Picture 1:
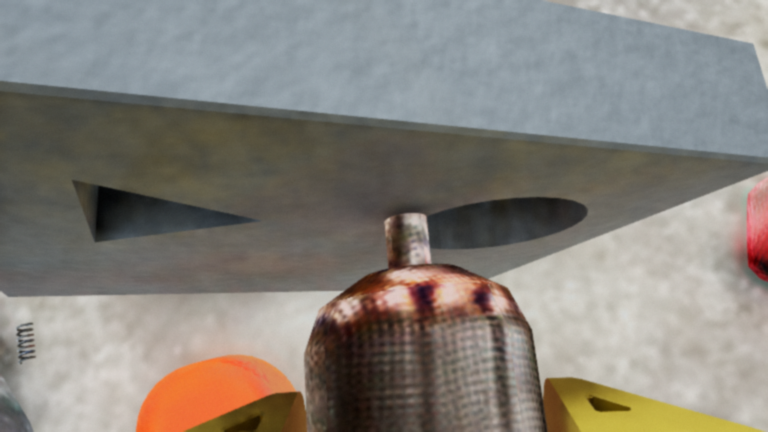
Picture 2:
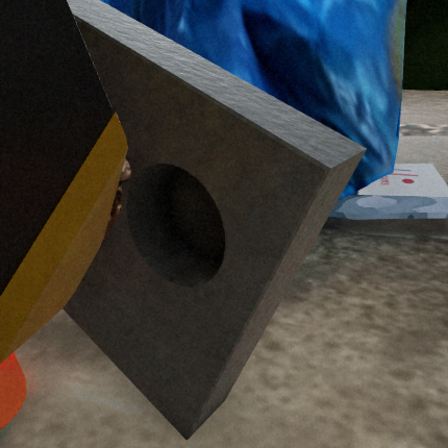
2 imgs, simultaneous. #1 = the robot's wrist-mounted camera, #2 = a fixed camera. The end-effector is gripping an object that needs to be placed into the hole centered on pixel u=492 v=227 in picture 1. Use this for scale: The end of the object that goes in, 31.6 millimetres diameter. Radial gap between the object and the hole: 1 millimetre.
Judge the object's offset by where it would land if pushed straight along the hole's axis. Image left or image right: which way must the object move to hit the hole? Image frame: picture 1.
Image right

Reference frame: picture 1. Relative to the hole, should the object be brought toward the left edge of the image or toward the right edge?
It should be brought toward the right edge.

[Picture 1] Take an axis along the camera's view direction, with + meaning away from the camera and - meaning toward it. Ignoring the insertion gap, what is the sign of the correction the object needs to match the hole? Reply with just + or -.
+

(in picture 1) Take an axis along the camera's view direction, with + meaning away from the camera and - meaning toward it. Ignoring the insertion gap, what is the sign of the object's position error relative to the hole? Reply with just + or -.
-
